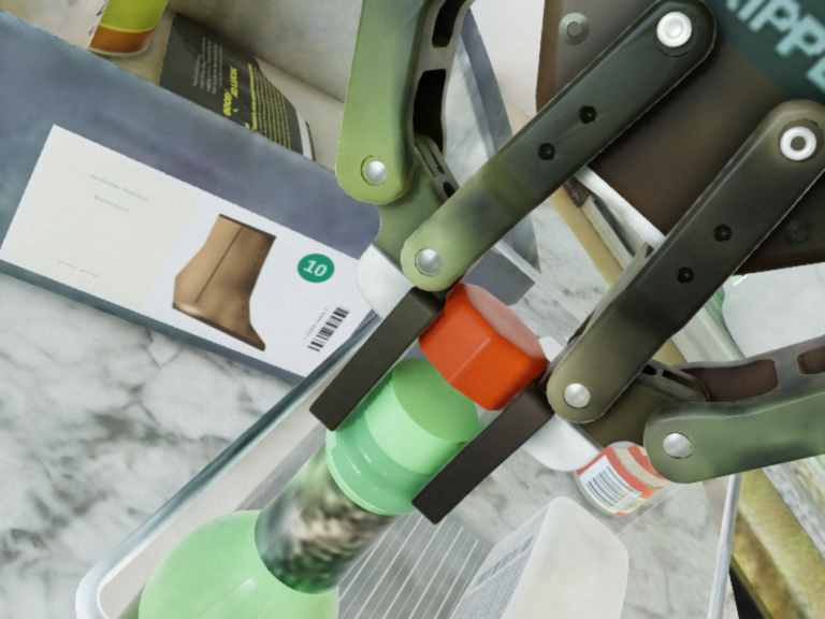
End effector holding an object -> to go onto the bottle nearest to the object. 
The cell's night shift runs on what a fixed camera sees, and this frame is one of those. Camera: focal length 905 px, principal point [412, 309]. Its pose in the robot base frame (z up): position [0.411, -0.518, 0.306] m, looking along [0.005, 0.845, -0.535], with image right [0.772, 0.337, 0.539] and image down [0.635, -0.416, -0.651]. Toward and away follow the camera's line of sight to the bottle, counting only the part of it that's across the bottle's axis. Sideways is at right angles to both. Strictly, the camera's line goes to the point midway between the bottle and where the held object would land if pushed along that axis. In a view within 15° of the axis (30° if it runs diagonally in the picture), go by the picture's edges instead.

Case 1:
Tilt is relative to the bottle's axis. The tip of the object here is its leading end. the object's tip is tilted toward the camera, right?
yes
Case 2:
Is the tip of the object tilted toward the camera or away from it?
toward
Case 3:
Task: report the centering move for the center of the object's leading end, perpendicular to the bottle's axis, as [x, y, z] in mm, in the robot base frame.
[0.4, -0.2, 0.0]
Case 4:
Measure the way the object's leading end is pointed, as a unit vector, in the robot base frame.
[-0.03, -0.25, -0.97]
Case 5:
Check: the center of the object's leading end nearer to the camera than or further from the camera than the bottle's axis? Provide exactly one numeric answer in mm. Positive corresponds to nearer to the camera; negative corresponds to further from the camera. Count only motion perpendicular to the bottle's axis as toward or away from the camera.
0
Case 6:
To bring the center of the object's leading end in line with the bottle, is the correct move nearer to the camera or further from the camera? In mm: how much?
0 mm
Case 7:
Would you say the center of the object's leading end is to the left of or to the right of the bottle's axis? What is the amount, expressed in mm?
0 mm
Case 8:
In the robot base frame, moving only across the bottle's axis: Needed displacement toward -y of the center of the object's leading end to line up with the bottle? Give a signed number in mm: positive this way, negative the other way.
0
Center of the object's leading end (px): [461, 368]
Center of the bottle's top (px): [436, 398]
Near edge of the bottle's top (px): [414, 422]
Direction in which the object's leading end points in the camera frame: [-0.63, 0.72, 0.30]
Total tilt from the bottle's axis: 15°
